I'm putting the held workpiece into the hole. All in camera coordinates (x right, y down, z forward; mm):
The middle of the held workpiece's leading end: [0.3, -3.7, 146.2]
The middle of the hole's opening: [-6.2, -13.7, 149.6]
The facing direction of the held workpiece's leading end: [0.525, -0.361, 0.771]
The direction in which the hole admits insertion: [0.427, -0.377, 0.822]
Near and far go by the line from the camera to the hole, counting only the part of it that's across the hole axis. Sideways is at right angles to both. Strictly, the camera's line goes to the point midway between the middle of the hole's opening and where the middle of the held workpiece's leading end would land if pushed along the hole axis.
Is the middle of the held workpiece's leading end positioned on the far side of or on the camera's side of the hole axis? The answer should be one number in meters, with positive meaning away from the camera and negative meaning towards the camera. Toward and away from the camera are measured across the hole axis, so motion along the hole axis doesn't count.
-0.0018
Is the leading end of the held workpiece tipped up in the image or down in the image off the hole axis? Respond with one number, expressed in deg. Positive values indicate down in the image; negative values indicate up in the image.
3.9
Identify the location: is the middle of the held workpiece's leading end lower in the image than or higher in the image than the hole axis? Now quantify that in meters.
Lower, 0.0117 m
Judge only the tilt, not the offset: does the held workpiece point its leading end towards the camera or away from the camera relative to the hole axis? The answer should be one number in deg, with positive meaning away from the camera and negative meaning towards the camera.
-5.0
